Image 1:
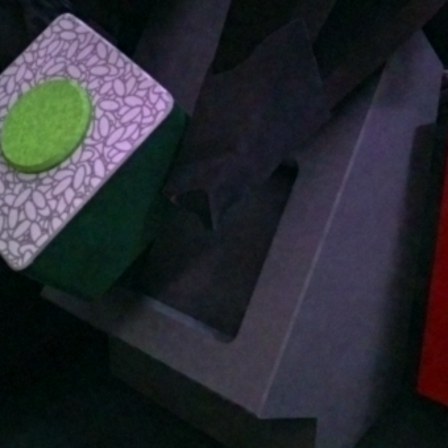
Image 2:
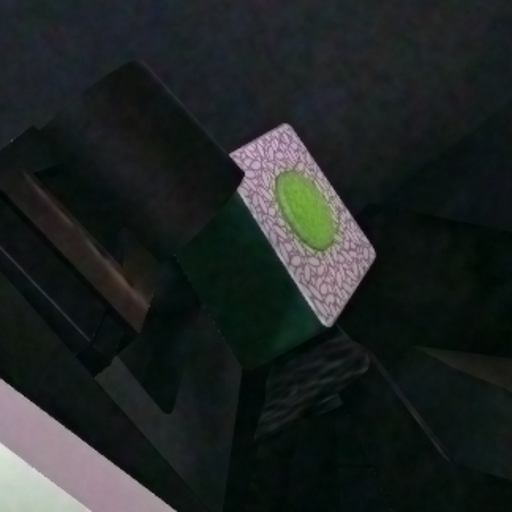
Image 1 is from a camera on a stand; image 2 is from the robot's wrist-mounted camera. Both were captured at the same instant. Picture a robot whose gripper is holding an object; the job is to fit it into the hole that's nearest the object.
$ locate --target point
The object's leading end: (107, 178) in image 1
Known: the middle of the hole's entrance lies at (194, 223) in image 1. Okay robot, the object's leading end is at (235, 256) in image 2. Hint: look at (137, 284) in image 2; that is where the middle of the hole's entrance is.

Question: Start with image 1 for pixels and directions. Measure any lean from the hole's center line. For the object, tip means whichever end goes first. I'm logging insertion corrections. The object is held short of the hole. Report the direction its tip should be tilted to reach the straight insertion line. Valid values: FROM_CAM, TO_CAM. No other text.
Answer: TO_CAM

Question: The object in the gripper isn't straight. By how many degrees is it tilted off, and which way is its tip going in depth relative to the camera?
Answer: 6°, tip away from the camera

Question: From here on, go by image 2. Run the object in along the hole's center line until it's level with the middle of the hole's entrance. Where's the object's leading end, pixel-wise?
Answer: (149, 307)

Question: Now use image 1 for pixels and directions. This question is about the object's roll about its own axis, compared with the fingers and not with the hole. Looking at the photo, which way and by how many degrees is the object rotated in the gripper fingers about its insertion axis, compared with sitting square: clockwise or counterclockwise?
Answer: clockwise, 16°

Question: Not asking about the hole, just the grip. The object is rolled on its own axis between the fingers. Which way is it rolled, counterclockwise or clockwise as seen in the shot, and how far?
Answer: Clockwise, 16°

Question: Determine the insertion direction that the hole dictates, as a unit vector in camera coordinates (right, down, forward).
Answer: [0.49, 0.29, 0.82]

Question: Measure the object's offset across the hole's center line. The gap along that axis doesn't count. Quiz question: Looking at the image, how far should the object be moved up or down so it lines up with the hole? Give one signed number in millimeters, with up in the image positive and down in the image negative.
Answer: -1.7 mm

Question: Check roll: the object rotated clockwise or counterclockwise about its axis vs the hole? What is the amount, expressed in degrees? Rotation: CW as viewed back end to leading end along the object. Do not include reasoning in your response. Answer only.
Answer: 18 deg clockwise

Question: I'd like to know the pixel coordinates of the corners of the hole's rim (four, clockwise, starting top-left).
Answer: (164, 120), (304, 158), (232, 348), (98, 281)

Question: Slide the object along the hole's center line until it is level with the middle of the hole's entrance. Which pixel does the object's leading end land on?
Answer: (180, 209)

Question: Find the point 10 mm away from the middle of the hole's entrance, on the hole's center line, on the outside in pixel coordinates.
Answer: (168, 212)

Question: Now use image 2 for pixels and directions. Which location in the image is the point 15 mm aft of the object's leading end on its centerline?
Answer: (284, 225)

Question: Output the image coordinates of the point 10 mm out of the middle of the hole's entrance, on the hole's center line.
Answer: (170, 264)

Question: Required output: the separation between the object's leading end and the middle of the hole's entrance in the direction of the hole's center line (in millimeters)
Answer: 25.0

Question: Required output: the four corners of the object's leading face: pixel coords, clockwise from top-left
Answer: (145, 211), (227, 163), (310, 293), (245, 379)

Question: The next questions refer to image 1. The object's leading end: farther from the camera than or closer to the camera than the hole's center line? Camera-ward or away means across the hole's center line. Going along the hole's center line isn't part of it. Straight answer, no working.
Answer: Farther

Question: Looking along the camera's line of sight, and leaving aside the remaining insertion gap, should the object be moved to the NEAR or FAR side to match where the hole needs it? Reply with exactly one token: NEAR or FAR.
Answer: NEAR

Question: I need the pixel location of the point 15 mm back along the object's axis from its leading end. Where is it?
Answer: (63, 144)

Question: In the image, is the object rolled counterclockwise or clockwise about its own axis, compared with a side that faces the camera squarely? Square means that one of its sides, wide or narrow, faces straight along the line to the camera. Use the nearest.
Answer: Clockwise
